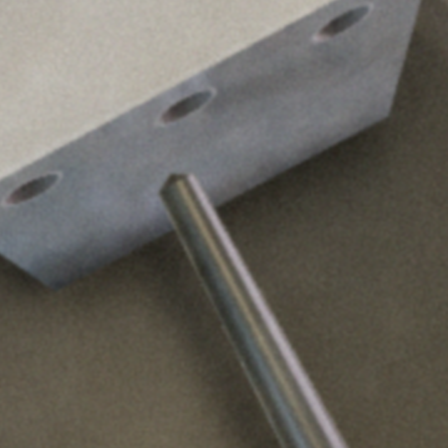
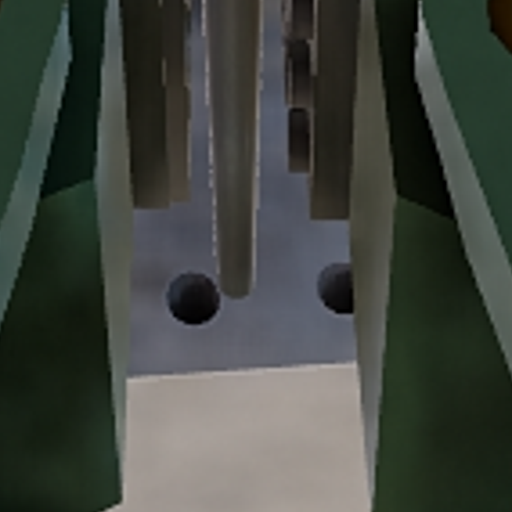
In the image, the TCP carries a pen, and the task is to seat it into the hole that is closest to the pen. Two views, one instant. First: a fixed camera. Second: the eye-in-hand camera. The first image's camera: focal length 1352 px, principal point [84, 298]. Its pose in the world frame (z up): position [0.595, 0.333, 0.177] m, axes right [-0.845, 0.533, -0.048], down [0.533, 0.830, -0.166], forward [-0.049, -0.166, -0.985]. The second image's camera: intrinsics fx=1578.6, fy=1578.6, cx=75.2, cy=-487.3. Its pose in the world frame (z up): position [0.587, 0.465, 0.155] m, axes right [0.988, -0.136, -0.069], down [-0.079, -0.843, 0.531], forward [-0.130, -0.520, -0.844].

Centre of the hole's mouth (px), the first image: [185, 107]
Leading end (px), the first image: [170, 173]
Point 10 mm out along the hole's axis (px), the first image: [234, 199]
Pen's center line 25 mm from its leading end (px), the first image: [297, 415]
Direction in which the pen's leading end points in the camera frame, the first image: [-0.47, -0.88, -0.02]
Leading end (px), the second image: [235, 289]
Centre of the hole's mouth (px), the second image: [193, 298]
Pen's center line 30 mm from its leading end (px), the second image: [233, 59]
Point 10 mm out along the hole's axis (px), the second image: [193, 242]
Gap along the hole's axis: 5.6 mm
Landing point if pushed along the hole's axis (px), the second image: [234, 320]
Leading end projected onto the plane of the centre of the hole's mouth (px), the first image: [142, 121]
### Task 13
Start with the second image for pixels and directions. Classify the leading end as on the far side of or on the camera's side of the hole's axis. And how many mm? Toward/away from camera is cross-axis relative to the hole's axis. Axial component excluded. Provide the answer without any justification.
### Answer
Camera's side, 2.2 mm
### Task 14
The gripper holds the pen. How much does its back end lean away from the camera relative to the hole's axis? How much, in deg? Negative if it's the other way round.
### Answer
11
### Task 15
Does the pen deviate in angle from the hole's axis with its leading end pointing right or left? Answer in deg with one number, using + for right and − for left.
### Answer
1
